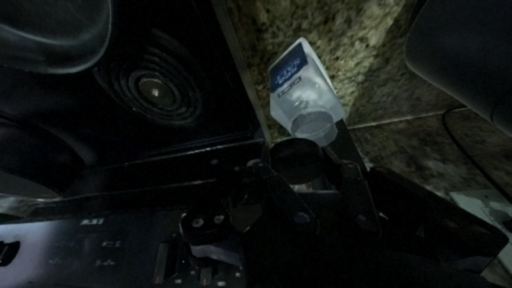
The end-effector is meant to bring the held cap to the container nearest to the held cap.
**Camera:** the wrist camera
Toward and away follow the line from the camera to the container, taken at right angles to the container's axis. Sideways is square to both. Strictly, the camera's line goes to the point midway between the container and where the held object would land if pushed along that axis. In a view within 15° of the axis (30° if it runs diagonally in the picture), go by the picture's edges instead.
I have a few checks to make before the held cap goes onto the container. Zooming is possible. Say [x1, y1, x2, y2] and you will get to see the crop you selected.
[220, 70, 390, 240]
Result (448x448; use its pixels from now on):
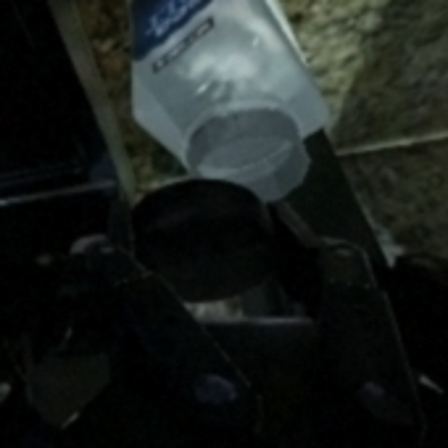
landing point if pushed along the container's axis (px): (187,174)
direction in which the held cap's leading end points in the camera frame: [0.05, -0.74, 0.68]
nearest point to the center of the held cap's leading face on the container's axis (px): (263,227)
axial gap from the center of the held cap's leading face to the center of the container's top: 27 mm
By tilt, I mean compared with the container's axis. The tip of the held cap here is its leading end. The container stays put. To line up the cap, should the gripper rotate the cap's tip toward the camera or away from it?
Rotate the tip 4° toward the camera.
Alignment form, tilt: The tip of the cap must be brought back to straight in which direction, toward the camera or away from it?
The tip must be brought back 4° toward the camera.
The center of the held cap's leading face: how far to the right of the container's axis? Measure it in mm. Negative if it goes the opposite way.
-25
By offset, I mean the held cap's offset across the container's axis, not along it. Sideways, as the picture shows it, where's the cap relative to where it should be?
Too far left
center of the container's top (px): (248,175)
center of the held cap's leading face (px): (195,226)
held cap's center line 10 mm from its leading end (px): (198,247)
